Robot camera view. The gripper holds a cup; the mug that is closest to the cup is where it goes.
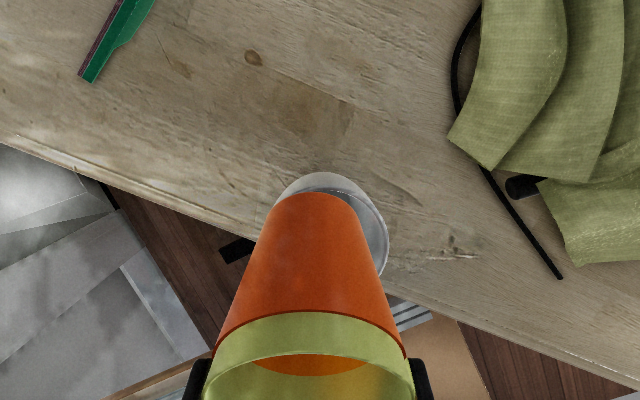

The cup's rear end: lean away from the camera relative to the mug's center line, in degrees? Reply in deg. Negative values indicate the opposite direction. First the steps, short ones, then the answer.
If it were straight, the cup would be seen about 21° from end-on
It's seen about 40° from end-on
Its rear end leans 40 - 21 = 19° away from the camera, so its leading end points toward the camera
=> 19
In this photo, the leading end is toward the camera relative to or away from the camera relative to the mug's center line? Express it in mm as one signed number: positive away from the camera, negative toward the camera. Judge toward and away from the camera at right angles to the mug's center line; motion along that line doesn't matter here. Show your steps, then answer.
Leading end at (312, 229), mug at (324, 248)
Gap along the axis ≈ 21.8 mm
Pushed straight in, it lands at (313, 218)
Its miss has a component of 30.9 px toward the camera
Scale that way ≈ 1.32 px/mm
Offset = 30.9 / 1.32 = 23.4 mm
=> -23.4
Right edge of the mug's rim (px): (385, 248)
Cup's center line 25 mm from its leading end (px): (311, 258)
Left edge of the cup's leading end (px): (265, 229)
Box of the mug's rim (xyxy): [263, 190, 384, 301]
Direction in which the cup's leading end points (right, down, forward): [-0.01, -0.57, 0.82]
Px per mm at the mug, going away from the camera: 1.3
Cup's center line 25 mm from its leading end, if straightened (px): (311, 245)
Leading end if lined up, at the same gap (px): (325, 263)
